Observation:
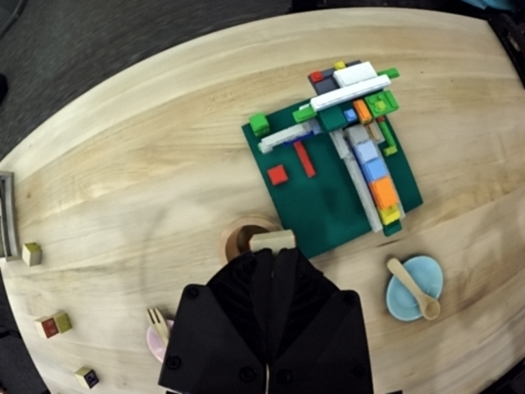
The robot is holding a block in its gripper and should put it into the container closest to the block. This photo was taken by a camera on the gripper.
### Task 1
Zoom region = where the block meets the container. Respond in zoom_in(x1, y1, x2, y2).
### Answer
zoom_in(160, 120, 360, 320)
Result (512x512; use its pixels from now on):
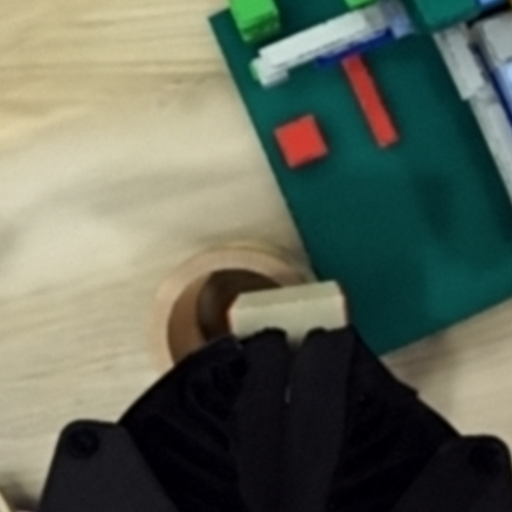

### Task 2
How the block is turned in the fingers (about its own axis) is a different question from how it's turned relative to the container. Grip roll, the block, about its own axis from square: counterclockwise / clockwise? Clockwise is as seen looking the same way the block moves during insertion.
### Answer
Counterclockwise

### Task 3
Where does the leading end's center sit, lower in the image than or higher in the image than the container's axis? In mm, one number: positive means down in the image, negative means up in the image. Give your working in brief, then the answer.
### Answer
Leading end at (293, 333), container at (234, 337)
Gap along the axis ≈ 8.3 mm
Pushed straight in, it lands at (295, 328)
Its miss has a component of 9.4 px up in the image
Scale that way ≈ 3.07 px/mm
Offset = 9.4 / 3.07 = 3.1 mm
Answer: -3.1

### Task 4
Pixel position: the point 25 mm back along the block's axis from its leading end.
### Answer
(293, 354)

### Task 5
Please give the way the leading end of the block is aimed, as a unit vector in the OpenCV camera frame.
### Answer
[0.06, 0.01, 1.00]

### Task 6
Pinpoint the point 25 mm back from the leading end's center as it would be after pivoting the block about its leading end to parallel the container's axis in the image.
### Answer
(289, 351)

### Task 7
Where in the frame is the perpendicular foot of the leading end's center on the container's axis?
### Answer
(230, 342)
